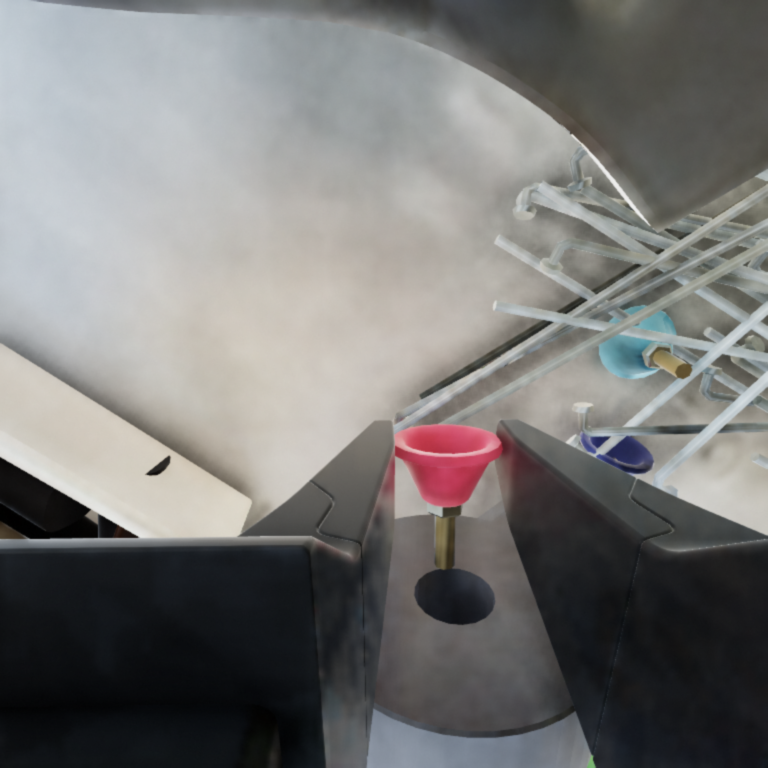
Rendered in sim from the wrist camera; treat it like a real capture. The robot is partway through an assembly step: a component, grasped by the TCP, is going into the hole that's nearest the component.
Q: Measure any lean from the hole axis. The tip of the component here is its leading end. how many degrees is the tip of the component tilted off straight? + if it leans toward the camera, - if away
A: +7°

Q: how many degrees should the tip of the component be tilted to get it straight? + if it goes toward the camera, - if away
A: -7°

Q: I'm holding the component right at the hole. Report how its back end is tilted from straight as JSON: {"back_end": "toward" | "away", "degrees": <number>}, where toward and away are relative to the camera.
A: {"back_end": "away", "degrees": 7}

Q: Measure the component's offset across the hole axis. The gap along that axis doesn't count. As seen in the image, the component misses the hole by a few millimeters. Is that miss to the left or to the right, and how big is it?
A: To the left, 2.5 mm

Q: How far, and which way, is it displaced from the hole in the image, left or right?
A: 2.5 mm left

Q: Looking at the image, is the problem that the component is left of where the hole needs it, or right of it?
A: It's left of it.

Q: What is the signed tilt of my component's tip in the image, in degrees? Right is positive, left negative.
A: 3°

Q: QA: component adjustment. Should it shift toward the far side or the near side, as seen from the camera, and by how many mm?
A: Near side, 3.1 mm

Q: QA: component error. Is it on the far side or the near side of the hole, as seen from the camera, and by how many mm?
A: Far side, 3.1 mm

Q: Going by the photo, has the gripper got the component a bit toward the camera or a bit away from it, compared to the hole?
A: A bit away from the camera, 3.1 mm.
